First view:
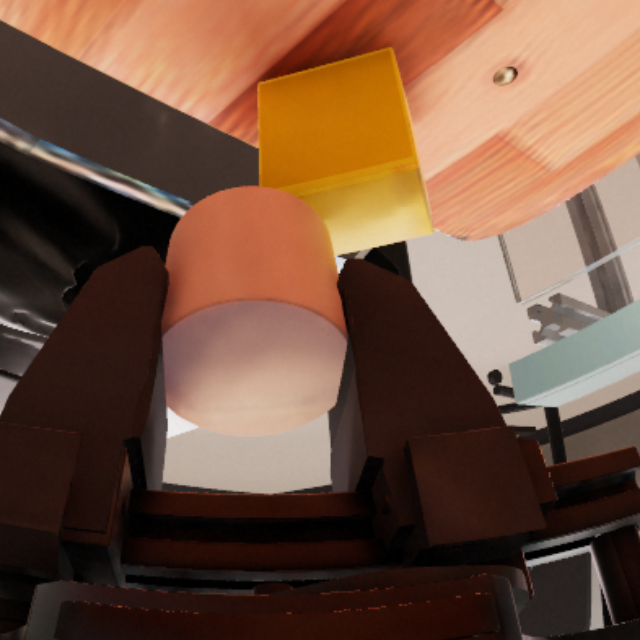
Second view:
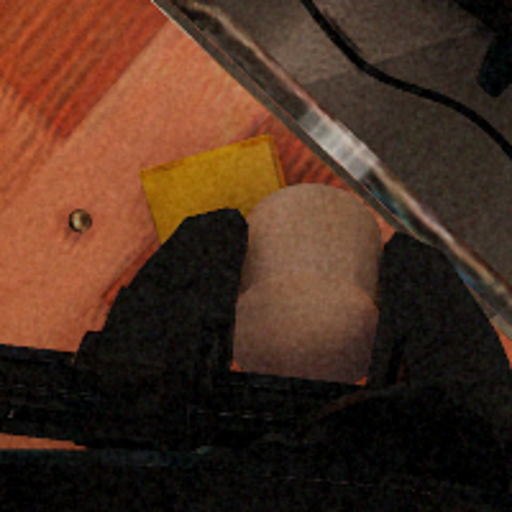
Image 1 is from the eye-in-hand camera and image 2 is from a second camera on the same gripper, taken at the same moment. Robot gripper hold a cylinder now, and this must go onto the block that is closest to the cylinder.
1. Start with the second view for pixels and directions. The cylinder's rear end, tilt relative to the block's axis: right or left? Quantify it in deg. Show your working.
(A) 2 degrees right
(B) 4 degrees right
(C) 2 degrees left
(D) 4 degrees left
Leading end at [311, 244]
30 mm back along its center line: [305, 337]
If it were straight, that would be at [312, 266]
The difference has a component of 7.0 px left
At about 5.77 px/mm, that's 7.0 / 5.77 = 1.2 mm
Its rear end leans asin(1.2 / 30) = 2° that way, so its leading end points right
Answer: C
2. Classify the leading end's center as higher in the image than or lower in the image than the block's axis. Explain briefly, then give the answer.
Leading end at [311, 244], block at [220, 215]
Gap along the axis ≈ 8.8 mm
Pushed straight on, it lands at [310, 238]
Its miss has a component of 23.1 px down in the image
Scale that way ≈ 4.63 px/mm
Offset = 23.1 / 4.63 = 5.0 mm
Answer: Lower
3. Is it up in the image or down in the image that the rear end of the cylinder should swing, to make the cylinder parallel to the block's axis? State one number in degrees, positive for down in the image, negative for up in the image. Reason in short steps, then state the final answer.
Leading end at [311, 244]
30 mm back along its center line: [305, 337]
If it were straight, that would be at [312, 266]
The difference has a component of 74.5 px down in the image
At about 5.63 px/mm, that's 74.5 / 5.63 = 13.2 mm
Its rear end leans asin(13.2 / 30) = 26° that way, so its leading end points up in the image
Answer: -26
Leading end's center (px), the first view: [250, 254]
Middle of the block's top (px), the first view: [353, 220]
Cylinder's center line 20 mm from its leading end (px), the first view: [251, 329]
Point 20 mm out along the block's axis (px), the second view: [210, 225]
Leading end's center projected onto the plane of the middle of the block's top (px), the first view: [250, 213]
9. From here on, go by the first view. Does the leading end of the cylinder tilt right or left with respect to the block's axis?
Left
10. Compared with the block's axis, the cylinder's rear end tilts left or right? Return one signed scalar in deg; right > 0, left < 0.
3
